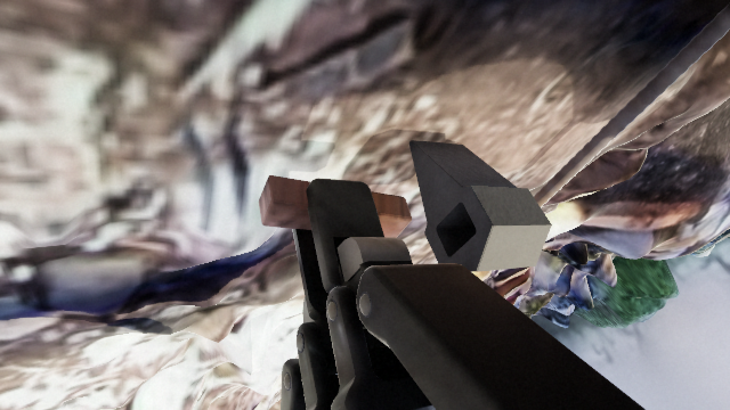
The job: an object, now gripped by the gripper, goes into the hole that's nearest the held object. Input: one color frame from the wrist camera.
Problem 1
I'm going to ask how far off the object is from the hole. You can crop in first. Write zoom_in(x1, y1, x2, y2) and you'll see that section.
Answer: zoom_in(250, 70, 520, 340)
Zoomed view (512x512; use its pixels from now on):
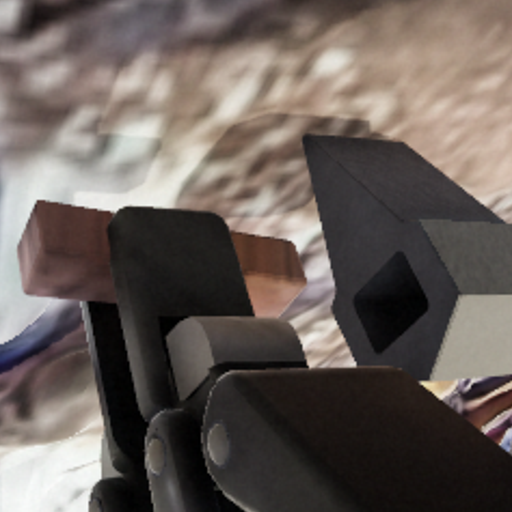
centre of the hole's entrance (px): x=388, y=303
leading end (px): x=287, y=283
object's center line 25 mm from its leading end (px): x=173, y=269
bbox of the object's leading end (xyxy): [264, 241, 313, 323]
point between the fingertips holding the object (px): x=150, y=248
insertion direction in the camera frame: [0.84, 0.01, 0.54]
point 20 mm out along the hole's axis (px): x=313, y=304
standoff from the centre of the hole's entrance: 22.8 mm
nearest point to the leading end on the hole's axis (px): x=302, y=305
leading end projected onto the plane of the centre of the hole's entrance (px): x=373, y=282
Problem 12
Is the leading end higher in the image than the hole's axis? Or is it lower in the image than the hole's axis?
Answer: higher
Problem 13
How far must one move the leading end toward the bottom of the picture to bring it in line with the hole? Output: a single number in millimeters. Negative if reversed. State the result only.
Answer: 4.3
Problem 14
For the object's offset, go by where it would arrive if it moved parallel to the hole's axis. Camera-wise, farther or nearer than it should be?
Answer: Farther
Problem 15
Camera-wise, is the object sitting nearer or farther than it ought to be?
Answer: farther
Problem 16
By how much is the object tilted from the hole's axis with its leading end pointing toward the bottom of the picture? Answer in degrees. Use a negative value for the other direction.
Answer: 5.8
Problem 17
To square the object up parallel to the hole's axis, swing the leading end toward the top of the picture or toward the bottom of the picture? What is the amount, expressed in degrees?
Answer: 5.8 degrees up
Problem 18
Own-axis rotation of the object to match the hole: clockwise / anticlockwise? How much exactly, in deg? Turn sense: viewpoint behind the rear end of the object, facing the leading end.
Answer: 2.5 degrees anticlockwise
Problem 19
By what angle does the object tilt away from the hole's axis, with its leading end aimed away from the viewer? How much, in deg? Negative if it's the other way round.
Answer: -4.3
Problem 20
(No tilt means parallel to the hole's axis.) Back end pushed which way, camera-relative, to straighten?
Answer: Toward the camera.
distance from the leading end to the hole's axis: 6.3 mm
